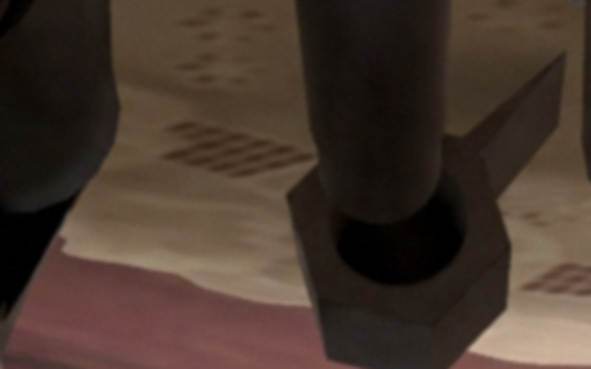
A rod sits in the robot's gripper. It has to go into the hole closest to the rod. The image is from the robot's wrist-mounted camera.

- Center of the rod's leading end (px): (379, 167)
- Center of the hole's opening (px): (397, 218)
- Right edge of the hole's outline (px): (467, 213)
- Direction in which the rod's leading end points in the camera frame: [0.05, 0.38, 0.92]
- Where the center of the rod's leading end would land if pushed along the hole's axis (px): (385, 240)
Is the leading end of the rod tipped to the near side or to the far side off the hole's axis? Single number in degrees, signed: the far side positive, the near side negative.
1
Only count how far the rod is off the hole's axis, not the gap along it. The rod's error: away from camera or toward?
Toward the camera.
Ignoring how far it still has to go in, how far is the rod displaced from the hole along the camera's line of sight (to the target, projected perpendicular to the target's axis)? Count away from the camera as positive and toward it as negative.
-2.5 mm
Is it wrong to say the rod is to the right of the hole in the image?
Yes
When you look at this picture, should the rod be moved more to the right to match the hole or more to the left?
right
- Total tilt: 1°
